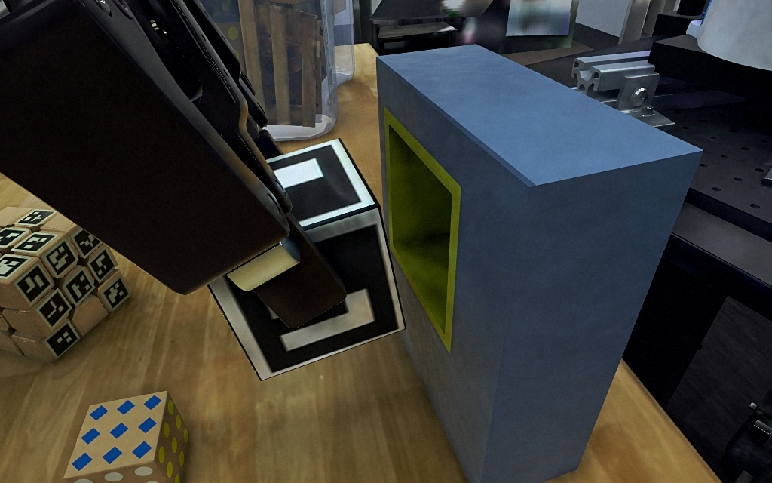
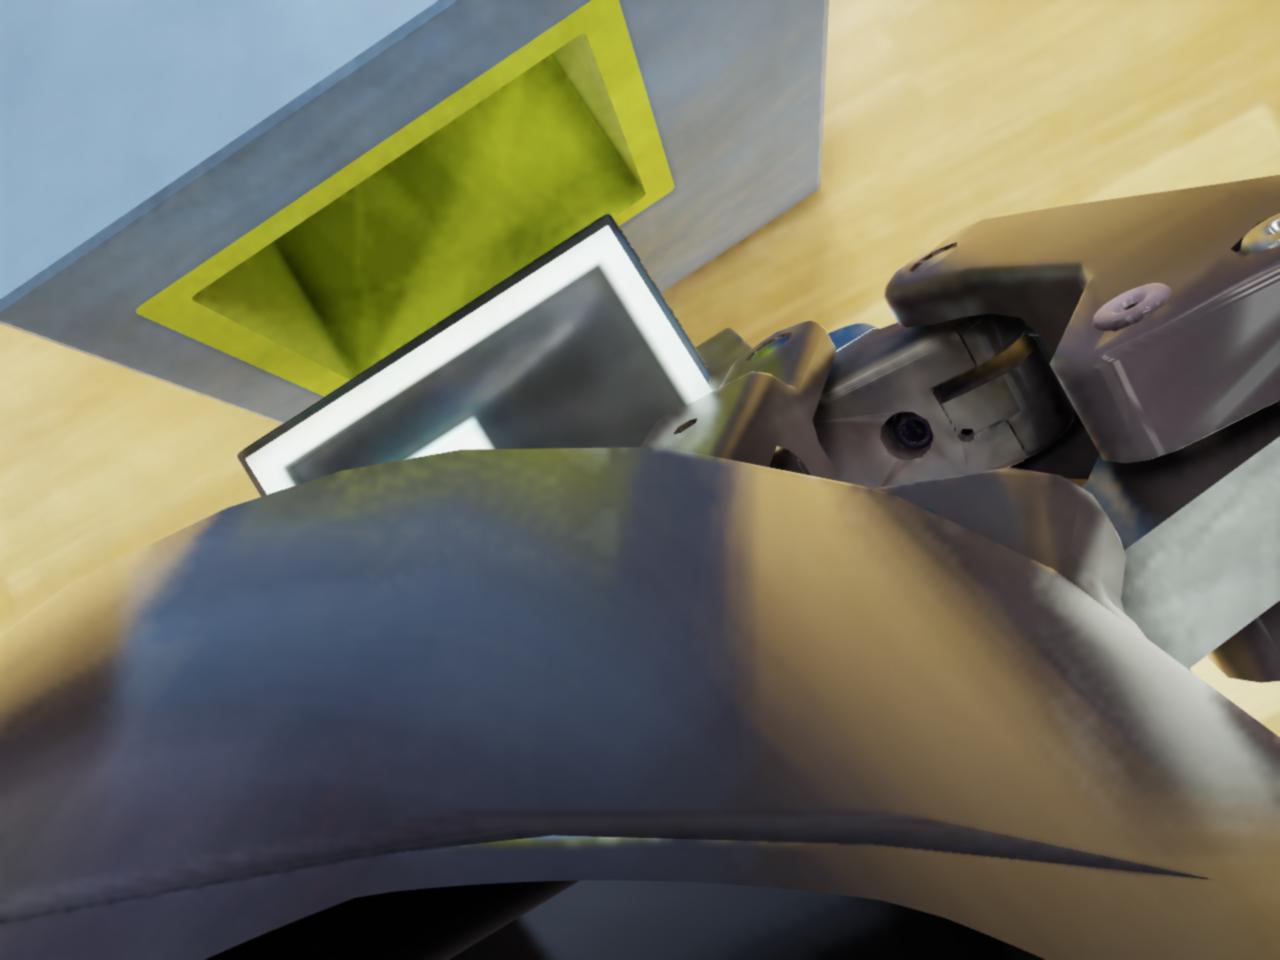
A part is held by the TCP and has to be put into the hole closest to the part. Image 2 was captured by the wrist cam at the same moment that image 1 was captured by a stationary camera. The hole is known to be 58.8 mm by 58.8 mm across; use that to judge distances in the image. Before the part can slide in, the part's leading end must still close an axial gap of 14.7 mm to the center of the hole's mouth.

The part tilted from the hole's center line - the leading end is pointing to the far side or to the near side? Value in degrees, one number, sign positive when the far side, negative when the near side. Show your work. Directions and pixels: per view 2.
If it were straight, the part would be seen about 71° from end-on
It's seen about 79° from end-on
Its rear end leans 79 - 71 = 8° to the far side, so its leading end points to the near side
Answer: -8
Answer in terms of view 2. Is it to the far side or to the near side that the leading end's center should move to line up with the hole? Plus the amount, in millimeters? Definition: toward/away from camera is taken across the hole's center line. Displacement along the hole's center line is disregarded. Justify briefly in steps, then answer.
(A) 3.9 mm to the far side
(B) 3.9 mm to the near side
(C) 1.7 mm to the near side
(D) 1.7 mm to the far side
View 2: leading end at (467,352), hole at (453,238)
View 1: leading end at (373,230), hole at (415,225)
Let g be the gap along the axis, d the offset away from view 2's camera, and s the offset to the right in view 2
s ≈ -7.1 mm
In view 2 it looks 15.0 mm out along the axis: 0.92 g + 0.4 d + 0.01 s = 15.0
In view 1 it looks -1.8 mm across the axis (down is positive): 0.75 d + 0.67 s = -1.8
Solving: g = 14.7 mm, d = 3.9 mm
Answer: B
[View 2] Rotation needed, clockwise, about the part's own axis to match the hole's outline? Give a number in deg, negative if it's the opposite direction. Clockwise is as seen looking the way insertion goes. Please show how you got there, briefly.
Across its leading end, its midline runs from (310,454) to (628,248)
Matched to the hole, that would run from (308,454) to (628,249)
So it's rolled about 1° counterclockwise
Answer: 1
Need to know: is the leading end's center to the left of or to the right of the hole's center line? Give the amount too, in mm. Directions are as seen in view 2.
Left, 7.1 mm
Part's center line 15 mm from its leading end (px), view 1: (335,242)
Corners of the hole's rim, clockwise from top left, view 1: (388,123), (452,194), (444,335), (392,245)
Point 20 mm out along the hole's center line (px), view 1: (364,236)
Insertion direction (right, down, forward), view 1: [0.95, -0.21, 0.23]
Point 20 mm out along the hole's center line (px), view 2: (523,349)
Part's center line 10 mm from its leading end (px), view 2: (503,410)
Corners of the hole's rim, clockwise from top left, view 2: (188,298), (585,31), (646,195), (360,385)
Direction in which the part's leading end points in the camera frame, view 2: [-0.53, -0.85, 0.02]
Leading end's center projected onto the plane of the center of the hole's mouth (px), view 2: (417,272)
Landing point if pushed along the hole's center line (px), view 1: (408,222)
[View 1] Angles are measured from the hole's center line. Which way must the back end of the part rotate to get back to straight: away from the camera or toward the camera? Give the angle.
Toward the camera, 5°
